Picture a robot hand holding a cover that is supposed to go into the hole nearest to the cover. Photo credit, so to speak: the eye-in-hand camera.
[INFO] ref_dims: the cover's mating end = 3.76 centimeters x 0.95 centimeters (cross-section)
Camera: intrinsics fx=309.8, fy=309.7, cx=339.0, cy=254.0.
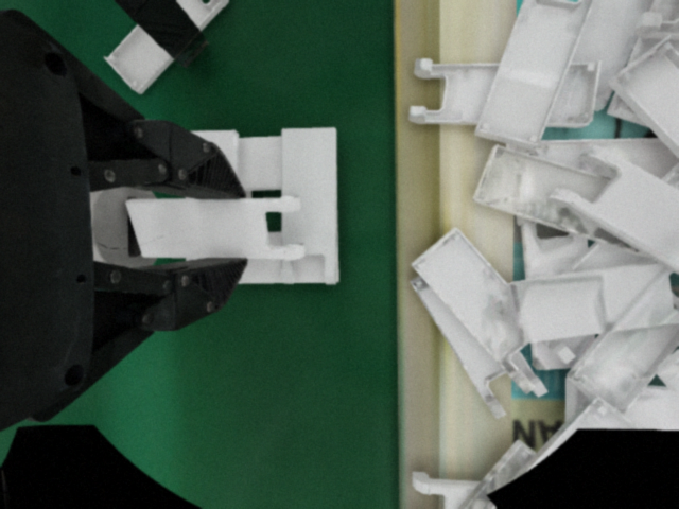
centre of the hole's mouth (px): (134, 227)
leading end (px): (138, 228)
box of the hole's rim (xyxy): [127, 195, 140, 257]
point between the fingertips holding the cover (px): (229, 229)
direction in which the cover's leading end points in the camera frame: [-0.99, -0.02, 0.12]
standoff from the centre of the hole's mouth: 3 mm
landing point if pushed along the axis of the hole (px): (134, 228)

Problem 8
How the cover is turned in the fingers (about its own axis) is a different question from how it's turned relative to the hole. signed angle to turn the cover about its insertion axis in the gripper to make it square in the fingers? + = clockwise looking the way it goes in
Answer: +19°

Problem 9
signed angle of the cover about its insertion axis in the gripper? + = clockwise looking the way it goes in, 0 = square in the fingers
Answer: -19°

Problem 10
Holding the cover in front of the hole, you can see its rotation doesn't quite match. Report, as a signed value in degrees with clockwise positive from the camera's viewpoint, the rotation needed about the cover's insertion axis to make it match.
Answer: +21 degrees

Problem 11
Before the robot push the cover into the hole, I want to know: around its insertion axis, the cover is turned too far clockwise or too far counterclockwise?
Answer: Too far counterclockwise

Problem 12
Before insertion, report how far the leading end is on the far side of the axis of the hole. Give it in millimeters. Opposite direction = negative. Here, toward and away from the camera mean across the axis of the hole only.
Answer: 0

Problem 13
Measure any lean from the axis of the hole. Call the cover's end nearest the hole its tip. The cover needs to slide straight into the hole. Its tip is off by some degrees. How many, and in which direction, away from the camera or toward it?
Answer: 2 degrees, away from the camera.

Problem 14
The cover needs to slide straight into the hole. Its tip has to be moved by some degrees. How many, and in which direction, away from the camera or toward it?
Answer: 2 degrees, toward the camera.
